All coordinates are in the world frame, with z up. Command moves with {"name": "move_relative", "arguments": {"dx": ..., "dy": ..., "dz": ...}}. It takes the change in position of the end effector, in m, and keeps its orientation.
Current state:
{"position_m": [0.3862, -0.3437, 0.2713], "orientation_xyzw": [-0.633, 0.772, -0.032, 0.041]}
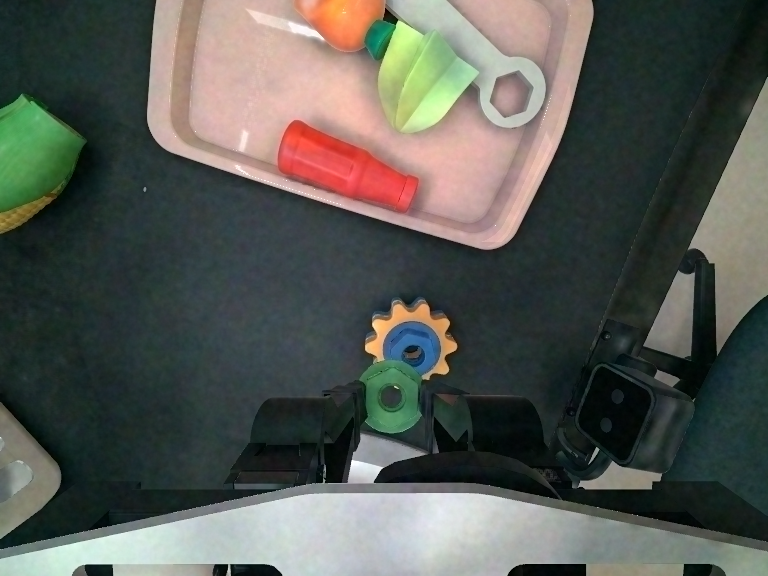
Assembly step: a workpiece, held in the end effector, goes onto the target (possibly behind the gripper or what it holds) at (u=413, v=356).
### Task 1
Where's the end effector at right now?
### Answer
[0.3862, -0.3437, 0.2713]
